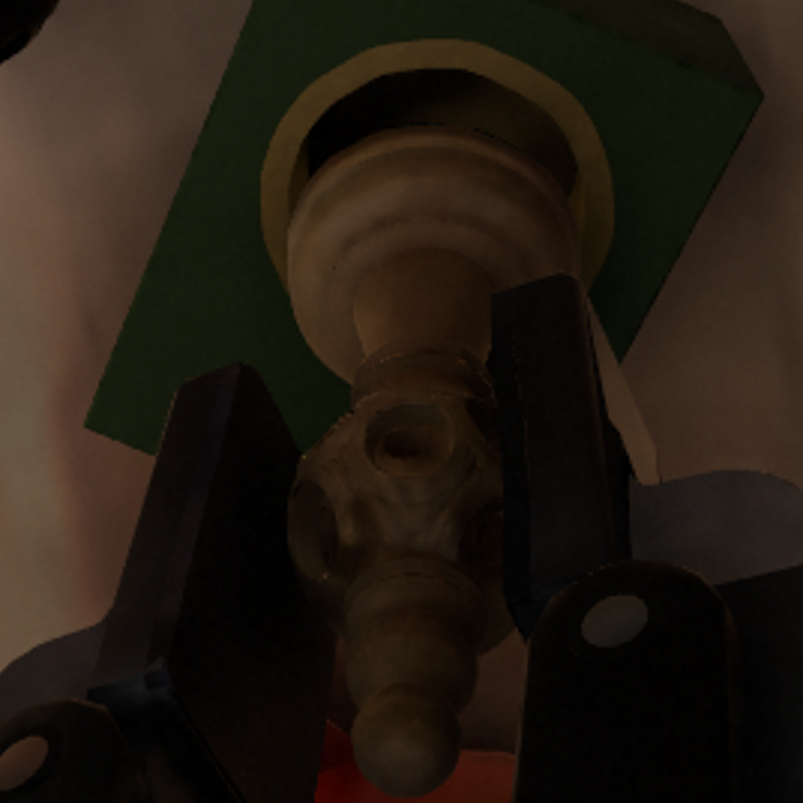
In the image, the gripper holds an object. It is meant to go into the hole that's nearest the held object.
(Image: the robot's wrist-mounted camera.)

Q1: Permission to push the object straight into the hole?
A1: Not yet. Tilt the object's rear end 9° toward the viewer, pivoting on its leading end. Move the object 2.9 mm toward the viewer. Then guide it straight in.
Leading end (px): [433, 248]
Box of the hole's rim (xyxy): [289, 68, 584, 344]
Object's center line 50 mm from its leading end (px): [408, 581]
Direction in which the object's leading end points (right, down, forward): [0.10, -0.49, 0.86]
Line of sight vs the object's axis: 30°
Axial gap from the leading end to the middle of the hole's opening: 3.4 mm
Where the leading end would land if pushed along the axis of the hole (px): [434, 236]
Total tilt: 9°
